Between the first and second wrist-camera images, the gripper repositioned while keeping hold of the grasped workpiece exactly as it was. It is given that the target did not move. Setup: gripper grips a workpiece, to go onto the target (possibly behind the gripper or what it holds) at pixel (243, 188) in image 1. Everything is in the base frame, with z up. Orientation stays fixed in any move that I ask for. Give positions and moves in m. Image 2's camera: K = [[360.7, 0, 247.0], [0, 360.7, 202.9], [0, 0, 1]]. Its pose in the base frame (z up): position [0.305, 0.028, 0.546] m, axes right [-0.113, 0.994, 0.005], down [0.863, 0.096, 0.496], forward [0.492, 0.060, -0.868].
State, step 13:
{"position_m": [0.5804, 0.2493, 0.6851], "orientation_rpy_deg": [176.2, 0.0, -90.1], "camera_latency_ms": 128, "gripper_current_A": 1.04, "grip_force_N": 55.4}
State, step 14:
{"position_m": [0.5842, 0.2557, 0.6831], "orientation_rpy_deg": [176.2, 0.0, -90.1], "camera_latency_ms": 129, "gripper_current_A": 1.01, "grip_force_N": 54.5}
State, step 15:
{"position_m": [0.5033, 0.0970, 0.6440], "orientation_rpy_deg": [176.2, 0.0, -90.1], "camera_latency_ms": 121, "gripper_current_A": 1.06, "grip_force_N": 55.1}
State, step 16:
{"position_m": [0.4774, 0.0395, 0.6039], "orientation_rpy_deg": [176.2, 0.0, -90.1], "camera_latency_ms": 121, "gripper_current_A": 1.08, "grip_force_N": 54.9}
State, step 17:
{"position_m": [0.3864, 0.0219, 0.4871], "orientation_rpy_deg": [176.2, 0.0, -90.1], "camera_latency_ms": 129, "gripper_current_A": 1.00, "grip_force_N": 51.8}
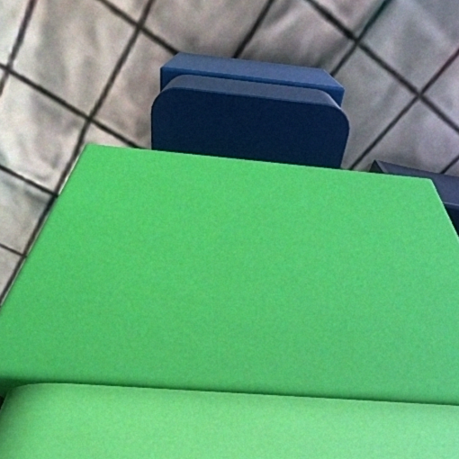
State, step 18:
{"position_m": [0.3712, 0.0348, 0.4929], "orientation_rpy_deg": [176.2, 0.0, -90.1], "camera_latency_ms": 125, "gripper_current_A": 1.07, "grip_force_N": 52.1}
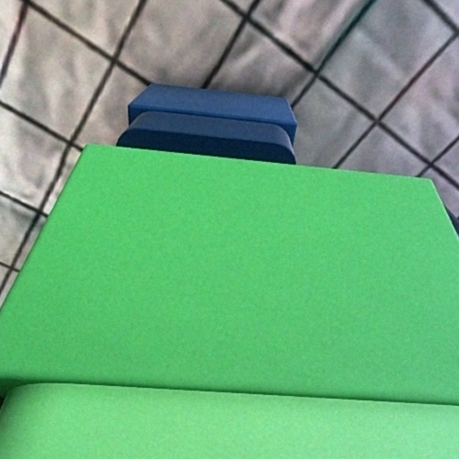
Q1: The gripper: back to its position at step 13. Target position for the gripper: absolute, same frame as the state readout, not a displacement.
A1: [0.5804, 0.2493, 0.6851]
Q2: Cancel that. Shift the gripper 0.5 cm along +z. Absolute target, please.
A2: [0.3712, 0.0348, 0.4979]
